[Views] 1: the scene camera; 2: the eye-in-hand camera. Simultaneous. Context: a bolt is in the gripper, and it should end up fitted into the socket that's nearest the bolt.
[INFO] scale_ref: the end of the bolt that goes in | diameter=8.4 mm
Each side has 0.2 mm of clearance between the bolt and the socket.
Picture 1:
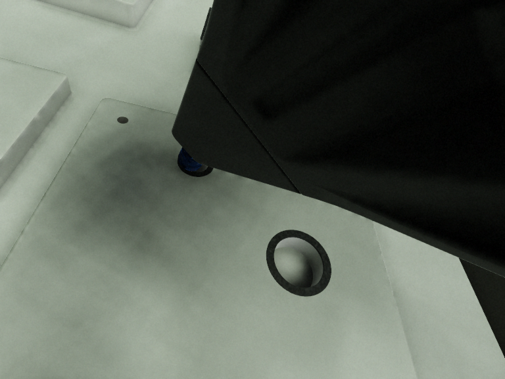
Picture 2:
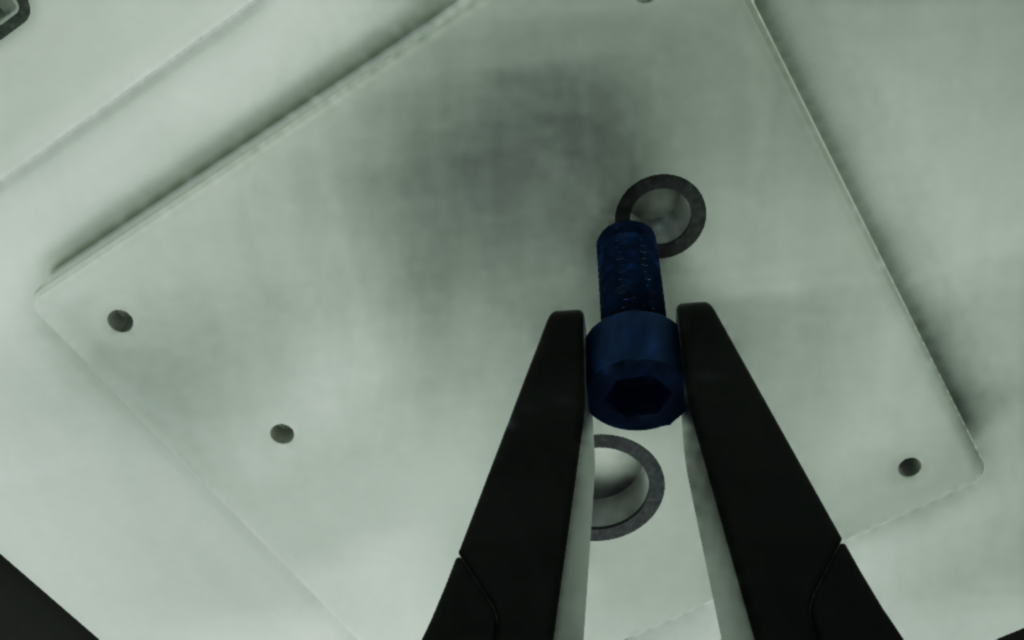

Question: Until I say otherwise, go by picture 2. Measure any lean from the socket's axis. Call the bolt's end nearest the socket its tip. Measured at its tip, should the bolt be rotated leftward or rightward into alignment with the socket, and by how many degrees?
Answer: Leftward, 7.7°

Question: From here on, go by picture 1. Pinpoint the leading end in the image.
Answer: (190, 160)

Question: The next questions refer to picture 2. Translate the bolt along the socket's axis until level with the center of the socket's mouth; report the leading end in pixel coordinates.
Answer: (621, 224)

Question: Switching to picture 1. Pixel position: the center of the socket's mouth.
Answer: (196, 162)

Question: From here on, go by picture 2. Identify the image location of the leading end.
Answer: (626, 241)

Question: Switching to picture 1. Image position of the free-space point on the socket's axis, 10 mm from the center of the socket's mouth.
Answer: (200, 142)

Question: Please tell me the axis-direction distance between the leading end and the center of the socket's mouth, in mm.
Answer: 6.1 mm

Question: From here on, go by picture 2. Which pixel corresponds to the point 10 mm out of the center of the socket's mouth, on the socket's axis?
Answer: (671, 246)

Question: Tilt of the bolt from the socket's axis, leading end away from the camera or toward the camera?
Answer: Toward

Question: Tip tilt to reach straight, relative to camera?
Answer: 12.8° away from the camera.

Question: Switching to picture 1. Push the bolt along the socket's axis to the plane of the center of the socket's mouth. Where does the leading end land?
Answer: (187, 172)

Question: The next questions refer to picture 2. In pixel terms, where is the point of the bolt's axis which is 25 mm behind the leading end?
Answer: (634, 371)

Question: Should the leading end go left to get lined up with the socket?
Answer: No

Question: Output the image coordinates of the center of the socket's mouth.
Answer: (660, 217)
